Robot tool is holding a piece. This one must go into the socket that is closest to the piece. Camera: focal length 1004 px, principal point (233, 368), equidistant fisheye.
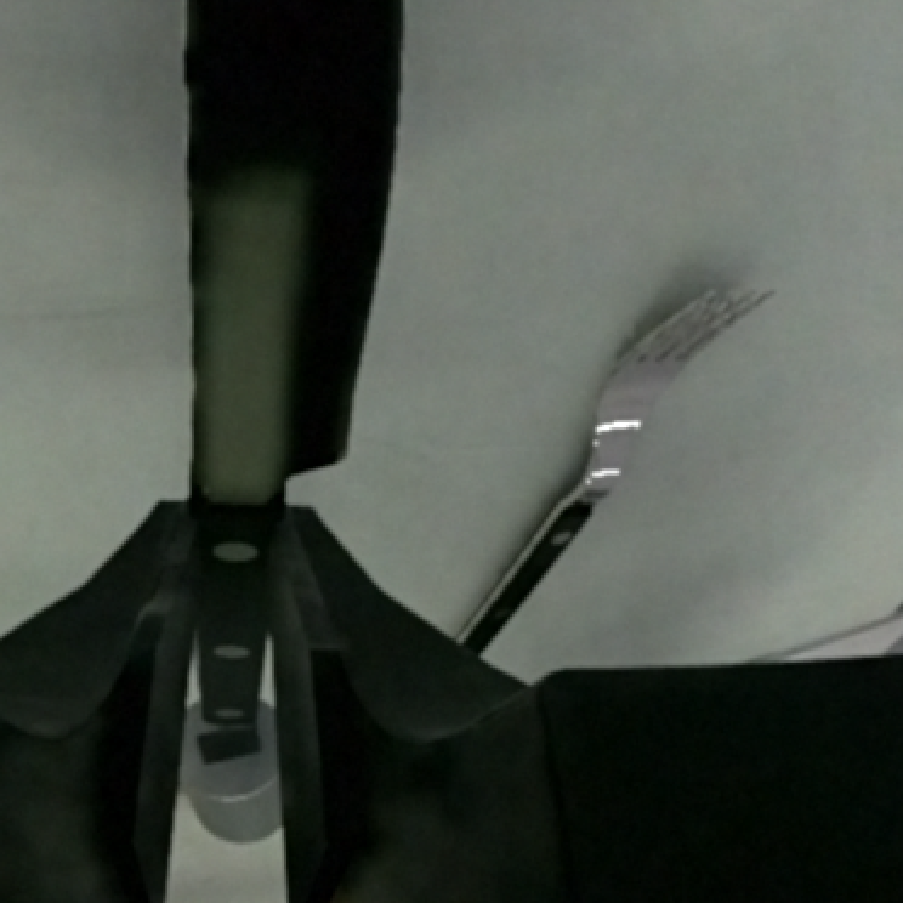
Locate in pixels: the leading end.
(229, 715)
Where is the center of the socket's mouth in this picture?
(228, 743)
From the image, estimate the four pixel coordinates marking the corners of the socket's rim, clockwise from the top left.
(193, 735), (257, 720), (264, 751), (200, 766)
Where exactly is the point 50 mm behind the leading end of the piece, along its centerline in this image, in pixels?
(232, 651)
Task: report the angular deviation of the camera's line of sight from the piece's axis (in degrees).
15°
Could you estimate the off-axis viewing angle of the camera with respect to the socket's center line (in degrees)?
20°
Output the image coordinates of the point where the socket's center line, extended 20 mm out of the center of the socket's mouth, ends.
(221, 713)
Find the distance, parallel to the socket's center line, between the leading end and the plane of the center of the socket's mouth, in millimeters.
2.2 mm
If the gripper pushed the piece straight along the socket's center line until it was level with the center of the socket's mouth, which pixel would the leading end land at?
(230, 719)
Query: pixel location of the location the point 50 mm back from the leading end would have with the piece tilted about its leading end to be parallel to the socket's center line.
(207, 625)
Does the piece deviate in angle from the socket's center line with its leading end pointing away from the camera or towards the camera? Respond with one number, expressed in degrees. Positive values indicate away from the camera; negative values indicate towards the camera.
+8
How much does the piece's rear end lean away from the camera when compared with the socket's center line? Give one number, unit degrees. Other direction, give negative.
-8
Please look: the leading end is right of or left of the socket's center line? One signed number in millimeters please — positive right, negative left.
+1.7
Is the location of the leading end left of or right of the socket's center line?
right
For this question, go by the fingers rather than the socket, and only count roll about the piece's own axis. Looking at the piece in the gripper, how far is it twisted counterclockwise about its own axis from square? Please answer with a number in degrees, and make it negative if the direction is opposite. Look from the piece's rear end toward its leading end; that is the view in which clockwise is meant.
0
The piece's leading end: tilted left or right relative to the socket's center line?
left
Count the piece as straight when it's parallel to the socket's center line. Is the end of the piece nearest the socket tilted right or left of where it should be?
left
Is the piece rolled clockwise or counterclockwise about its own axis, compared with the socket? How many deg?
clockwise, 14°
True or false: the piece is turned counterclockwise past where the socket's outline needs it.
False
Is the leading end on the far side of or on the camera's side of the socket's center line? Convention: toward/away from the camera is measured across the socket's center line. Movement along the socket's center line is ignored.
far side
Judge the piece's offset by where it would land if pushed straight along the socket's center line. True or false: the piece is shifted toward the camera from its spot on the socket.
False
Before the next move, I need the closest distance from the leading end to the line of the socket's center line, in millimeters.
6.3 mm
